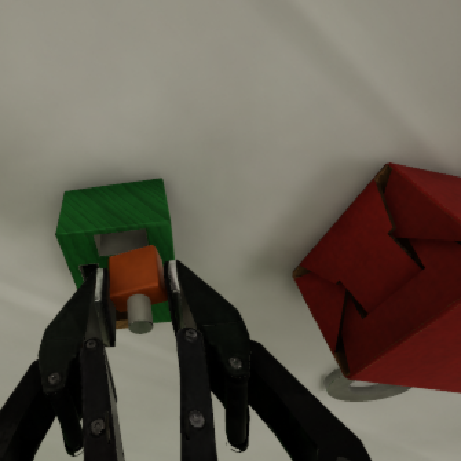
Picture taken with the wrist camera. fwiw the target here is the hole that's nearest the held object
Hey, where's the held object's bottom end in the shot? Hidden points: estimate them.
(134, 257)
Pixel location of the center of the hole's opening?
(121, 244)
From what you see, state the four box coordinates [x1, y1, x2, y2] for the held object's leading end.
[107, 242, 161, 271]
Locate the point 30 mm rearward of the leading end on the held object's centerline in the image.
(139, 313)
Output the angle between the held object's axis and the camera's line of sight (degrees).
49°
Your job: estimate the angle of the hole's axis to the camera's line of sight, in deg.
48°
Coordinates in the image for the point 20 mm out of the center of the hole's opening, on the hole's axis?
(122, 278)
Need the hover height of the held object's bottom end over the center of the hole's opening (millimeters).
5.7 mm
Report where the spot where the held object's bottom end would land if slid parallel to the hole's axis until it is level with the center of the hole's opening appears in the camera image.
(134, 248)
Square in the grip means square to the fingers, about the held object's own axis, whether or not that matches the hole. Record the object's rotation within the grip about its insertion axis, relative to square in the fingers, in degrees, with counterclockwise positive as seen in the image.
+13°
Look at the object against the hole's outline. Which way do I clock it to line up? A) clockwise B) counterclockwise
A
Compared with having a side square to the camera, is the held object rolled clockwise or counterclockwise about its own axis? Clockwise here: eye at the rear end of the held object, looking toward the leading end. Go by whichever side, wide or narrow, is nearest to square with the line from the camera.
counterclockwise
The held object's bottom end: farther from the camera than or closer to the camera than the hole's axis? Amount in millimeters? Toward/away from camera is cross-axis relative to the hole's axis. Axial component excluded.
farther, 3.1 mm
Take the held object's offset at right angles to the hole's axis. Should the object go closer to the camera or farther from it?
Closer
